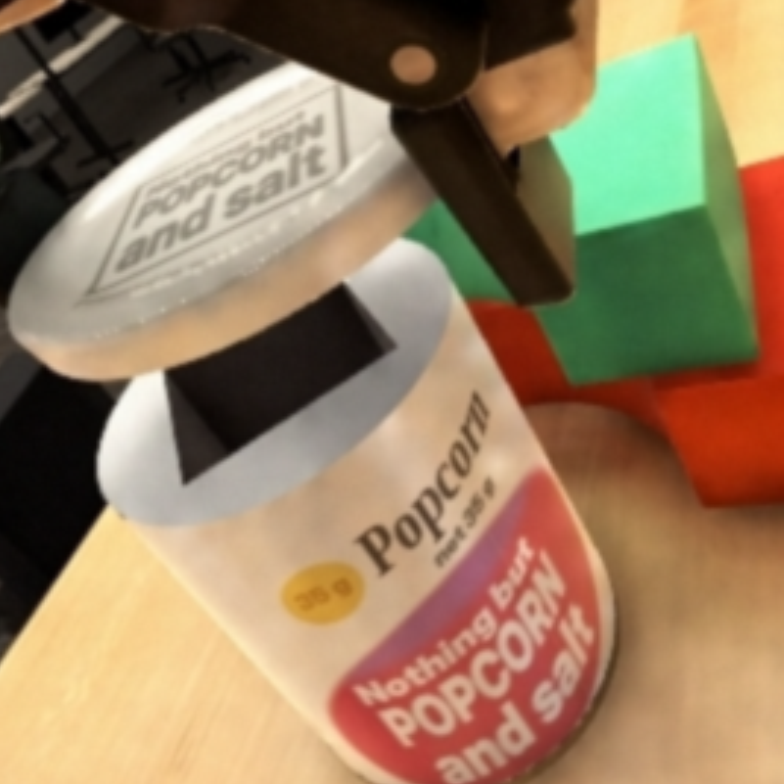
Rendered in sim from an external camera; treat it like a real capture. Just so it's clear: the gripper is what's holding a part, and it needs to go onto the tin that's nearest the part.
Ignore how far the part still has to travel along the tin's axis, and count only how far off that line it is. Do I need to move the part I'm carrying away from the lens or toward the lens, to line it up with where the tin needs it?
I need to move it away from the lens.
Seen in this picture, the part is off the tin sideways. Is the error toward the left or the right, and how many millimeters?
Toward the right, 13.0 mm
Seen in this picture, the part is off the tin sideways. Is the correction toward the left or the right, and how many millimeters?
Toward the left, 13.0 mm
